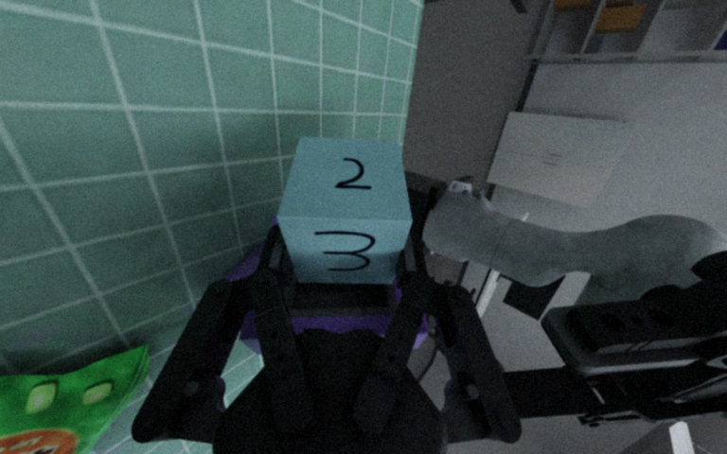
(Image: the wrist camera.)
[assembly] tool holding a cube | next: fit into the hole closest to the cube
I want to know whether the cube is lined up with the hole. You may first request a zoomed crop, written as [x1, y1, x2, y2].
[200, 70, 470, 340]
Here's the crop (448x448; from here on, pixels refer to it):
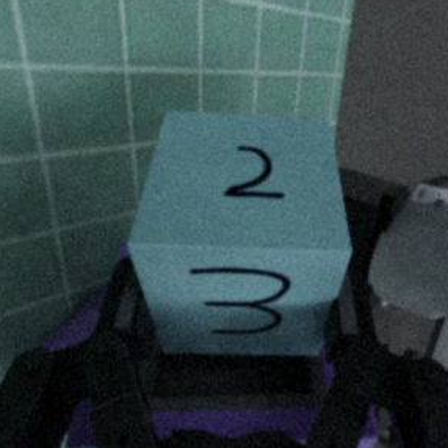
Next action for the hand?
Swing the cube's rear end 2.2 deg to the far side, pivoting on its leading end. Turn it 2.0 deg counterclockwise, as seen from its rear end. Shift the cube 6.8 mm left and 13.8 mm to the near side. Then slide it straight in.
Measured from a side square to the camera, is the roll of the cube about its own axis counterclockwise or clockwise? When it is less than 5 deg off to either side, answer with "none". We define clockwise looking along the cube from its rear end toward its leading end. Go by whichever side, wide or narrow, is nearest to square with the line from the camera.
none
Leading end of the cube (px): (244, 286)
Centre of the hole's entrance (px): (231, 317)
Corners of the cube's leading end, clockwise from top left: (185, 229), (308, 233), (318, 356), (163, 353)
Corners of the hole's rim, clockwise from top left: (167, 258), (298, 256), (313, 393), (143, 398)
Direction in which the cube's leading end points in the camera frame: [-0.05, 0.62, 0.78]
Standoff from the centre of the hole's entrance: 4.9 mm
